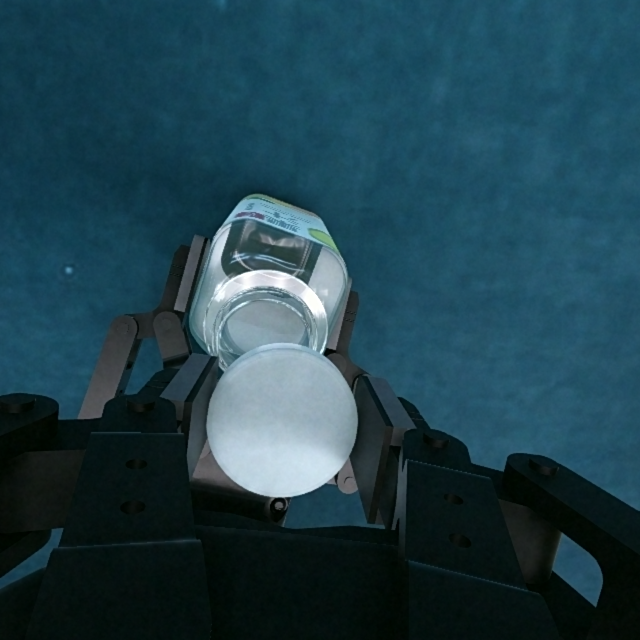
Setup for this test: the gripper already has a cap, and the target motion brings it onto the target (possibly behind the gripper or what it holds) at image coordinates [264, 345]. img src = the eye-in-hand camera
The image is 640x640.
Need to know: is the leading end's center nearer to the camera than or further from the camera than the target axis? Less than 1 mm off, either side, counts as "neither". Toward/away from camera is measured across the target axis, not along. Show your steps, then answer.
Leading end at (282, 413), target at (264, 345)
Gap along the axis ≈ 31.8 mm
Pushed straight on, it lands at (282, 365)
Its miss has a component of 19.6 px further from the camera
Scale that way ≈ 2.77 px/mm
Offset = 19.6 / 2.77 = 7.1 mm
So: Further
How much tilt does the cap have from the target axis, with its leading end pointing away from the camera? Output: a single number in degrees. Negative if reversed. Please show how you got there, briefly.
Leading end at (282, 413)
10 mm back along its center line: (283, 422)
If it were straight, that would be at (282, 432)
The difference has a component of 9.5 px nearer to the camera
At about 3.42 px/mm, that's 9.5 / 3.42 = 2.8 mm
Its tail end leans asin(2.8 / 10) = 16° that way, so its leading end points further from the camera
So: +16
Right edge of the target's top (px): (314, 347)
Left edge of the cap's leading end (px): (210, 410)
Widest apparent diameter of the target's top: 99 px
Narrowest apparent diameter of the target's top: 90 px
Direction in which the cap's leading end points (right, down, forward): [-0.09, -0.05, 0.99]
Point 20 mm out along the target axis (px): (262, 370)
